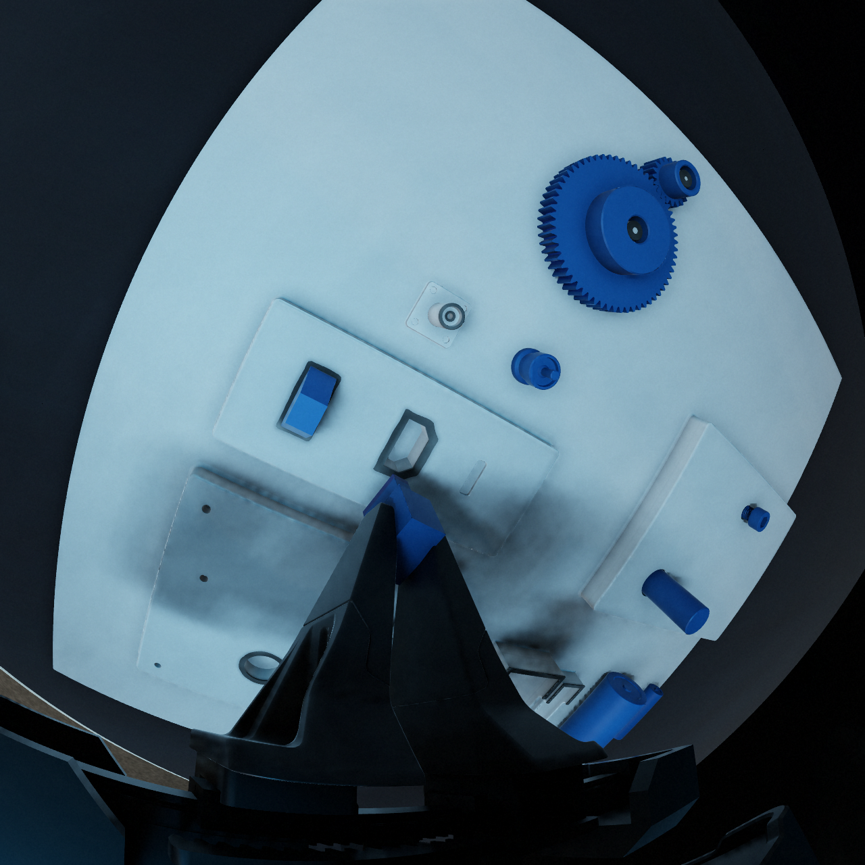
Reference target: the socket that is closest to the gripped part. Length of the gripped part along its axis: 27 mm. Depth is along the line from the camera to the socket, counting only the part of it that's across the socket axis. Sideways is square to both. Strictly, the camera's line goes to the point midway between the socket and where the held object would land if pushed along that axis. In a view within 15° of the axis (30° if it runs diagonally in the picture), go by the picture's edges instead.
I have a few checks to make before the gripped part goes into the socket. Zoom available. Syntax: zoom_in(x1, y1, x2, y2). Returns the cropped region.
zoom_in(270, 350, 510, 590)
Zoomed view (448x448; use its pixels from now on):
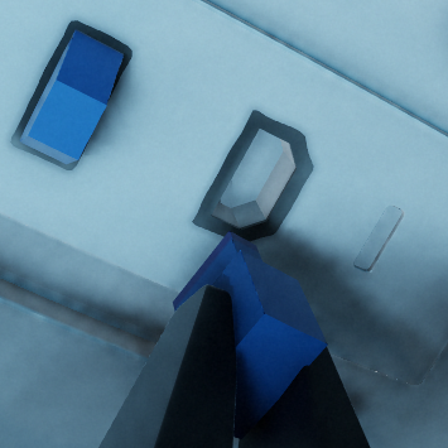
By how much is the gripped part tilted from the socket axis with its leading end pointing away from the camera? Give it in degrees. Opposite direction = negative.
-9
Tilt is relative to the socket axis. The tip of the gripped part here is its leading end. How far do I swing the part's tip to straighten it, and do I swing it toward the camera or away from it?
9°, away from the camera
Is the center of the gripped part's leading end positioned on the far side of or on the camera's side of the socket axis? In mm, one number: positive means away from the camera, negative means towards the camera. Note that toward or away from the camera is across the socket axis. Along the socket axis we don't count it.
+6.9
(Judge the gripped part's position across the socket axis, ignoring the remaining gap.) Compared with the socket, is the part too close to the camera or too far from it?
Too far
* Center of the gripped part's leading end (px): x=218, y=276
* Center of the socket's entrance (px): x=258, y=184
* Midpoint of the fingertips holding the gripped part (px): x=235, y=314
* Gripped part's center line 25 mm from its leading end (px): x=249, y=373
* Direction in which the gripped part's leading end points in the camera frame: [-0.26, -0.43, 0.86]
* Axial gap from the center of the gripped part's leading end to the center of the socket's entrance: 14.0 mm
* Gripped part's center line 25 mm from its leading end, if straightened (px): x=243, y=351
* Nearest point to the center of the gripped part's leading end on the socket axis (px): x=274, y=211
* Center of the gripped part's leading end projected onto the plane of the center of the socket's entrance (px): x=207, y=244
